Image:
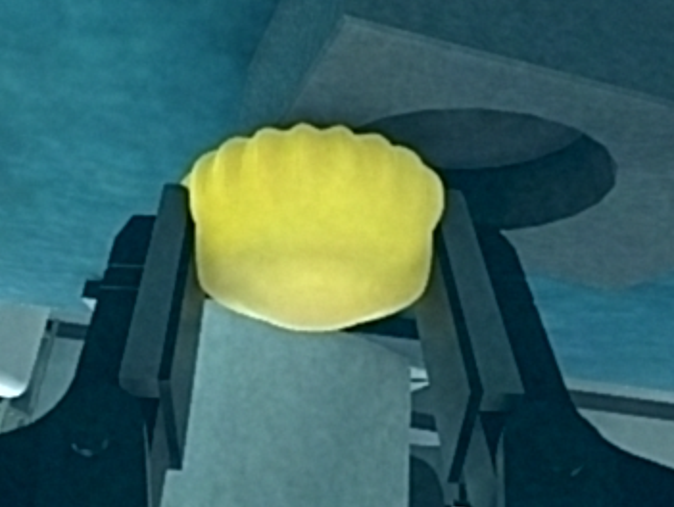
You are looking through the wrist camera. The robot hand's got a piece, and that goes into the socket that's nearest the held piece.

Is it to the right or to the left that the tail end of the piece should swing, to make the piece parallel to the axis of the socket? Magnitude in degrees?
6 degrees left
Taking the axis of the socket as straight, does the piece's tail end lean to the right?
Yes
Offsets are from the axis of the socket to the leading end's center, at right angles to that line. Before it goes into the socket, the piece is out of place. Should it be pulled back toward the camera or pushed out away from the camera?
Pulled back
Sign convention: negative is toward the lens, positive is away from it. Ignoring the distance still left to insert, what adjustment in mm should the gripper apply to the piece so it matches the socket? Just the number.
-1.5
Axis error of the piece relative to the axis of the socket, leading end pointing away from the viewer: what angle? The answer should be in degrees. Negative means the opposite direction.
5
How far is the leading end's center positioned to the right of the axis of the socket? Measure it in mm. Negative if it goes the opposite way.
-26.1
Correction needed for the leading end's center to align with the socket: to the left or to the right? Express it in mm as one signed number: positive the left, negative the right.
-26.1
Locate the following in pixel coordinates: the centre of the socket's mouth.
[460, 179]
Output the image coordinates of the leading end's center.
[310, 188]
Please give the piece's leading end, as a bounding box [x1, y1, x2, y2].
[188, 118, 434, 241]
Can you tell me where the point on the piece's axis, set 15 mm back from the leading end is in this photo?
[311, 269]
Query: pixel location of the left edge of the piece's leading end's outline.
[189, 191]
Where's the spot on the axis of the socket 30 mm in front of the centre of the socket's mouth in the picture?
[470, 368]
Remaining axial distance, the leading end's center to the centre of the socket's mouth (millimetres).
2.7 mm
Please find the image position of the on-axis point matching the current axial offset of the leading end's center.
[461, 194]
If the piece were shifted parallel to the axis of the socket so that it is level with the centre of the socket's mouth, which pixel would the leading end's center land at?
[311, 174]
